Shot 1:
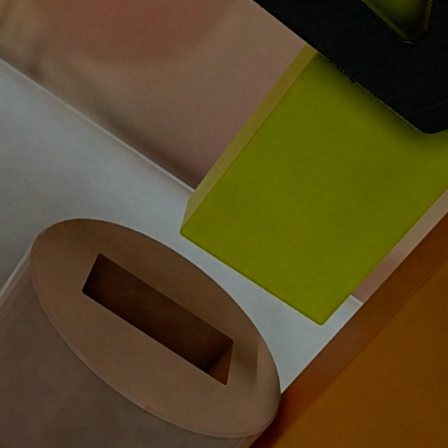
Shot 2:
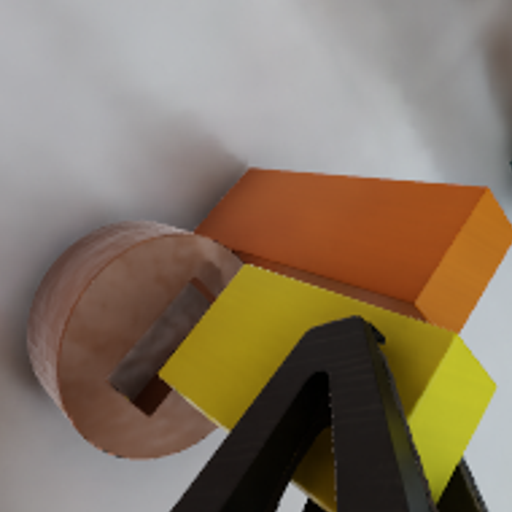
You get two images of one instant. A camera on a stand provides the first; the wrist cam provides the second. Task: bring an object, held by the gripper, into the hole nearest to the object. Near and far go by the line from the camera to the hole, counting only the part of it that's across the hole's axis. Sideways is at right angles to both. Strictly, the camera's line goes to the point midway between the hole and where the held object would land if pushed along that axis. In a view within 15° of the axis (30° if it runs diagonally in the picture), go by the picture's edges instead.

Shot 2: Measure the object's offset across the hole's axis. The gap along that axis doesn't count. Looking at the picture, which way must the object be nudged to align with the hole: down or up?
Down
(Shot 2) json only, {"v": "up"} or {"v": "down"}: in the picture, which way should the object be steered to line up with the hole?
{"v": "down"}
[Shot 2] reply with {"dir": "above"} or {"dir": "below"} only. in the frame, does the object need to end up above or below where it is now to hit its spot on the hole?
{"dir": "below"}
